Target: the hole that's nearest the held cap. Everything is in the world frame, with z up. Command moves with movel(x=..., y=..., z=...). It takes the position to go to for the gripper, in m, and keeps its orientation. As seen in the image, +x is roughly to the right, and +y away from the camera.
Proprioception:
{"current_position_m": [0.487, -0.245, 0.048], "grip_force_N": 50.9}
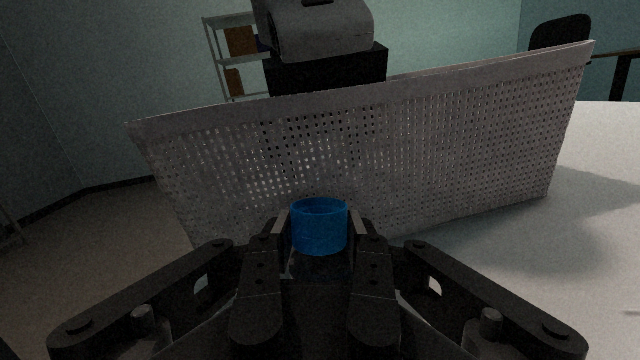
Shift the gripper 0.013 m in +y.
movel(x=0.487, y=-0.232, z=0.048)
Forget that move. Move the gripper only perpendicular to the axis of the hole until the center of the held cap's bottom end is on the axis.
movel(x=0.492, y=-0.241, z=0.048)
